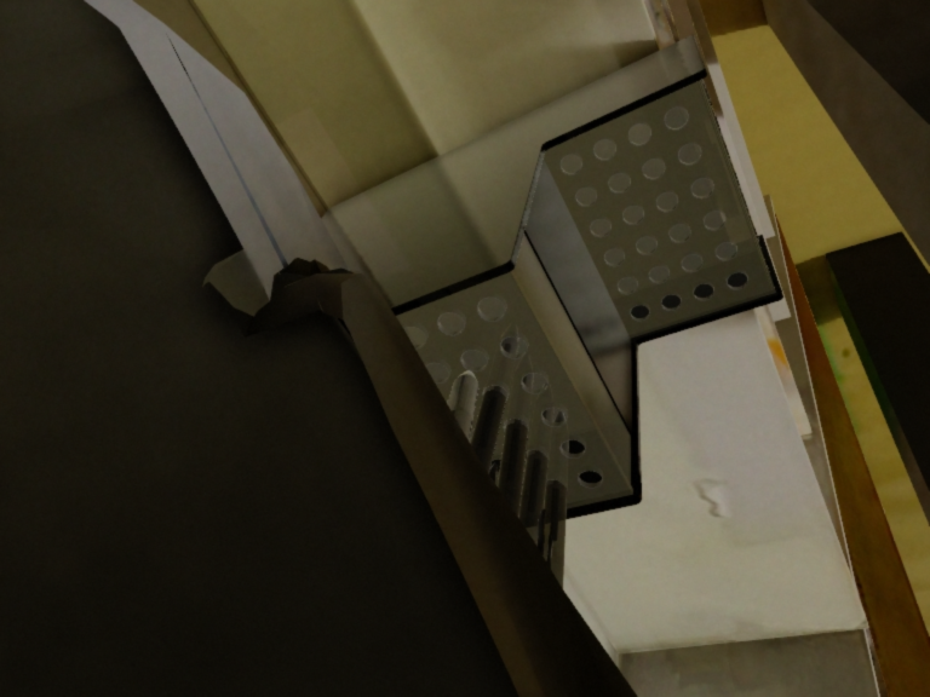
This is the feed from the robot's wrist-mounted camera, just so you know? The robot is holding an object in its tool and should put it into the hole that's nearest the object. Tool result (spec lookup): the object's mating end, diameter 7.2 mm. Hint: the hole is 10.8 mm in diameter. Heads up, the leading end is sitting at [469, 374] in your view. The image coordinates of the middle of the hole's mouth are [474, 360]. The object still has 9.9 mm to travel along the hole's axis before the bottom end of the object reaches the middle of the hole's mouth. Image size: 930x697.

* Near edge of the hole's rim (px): [477, 351]
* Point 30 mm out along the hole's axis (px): [459, 405]
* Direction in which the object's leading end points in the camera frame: [0.08, -0.28, 0.96]
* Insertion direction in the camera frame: [0.20, -0.58, 0.79]
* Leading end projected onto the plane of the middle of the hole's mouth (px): [473, 360]
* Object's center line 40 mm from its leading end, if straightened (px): [448, 438]
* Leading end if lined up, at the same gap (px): [469, 374]
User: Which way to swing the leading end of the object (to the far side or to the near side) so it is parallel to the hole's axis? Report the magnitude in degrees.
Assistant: Near side, 21 degrees
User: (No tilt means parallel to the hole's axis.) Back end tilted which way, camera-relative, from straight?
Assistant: Toward the camera.
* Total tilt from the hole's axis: 21 degrees
